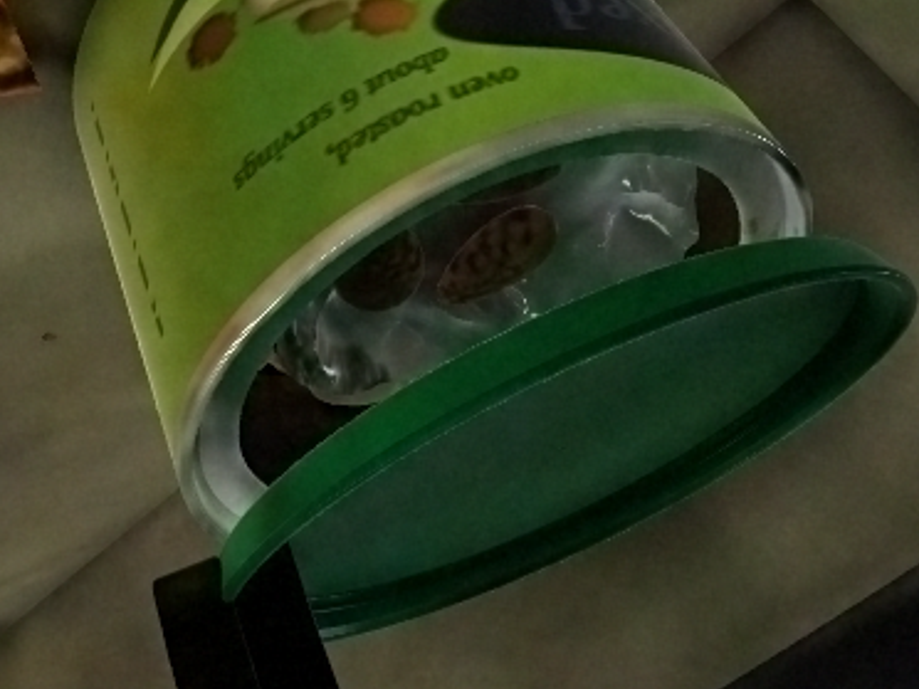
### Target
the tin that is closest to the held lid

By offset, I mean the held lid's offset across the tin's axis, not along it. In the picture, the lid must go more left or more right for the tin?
More left
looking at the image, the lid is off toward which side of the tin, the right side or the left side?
the right side
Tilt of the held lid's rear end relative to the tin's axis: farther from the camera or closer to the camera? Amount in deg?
Farther, 9°
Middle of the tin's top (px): (518, 380)
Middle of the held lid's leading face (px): (557, 440)
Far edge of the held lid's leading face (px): (592, 501)
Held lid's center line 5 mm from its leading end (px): (576, 478)
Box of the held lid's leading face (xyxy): [213, 230, 875, 599]
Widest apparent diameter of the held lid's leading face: 734 px
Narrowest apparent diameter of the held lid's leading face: 196 px
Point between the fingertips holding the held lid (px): (229, 595)
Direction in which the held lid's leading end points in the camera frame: [-0.39, -0.79, 0.47]
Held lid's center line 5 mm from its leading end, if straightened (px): (577, 475)
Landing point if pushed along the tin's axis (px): (521, 374)
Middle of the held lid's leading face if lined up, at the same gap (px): (554, 446)
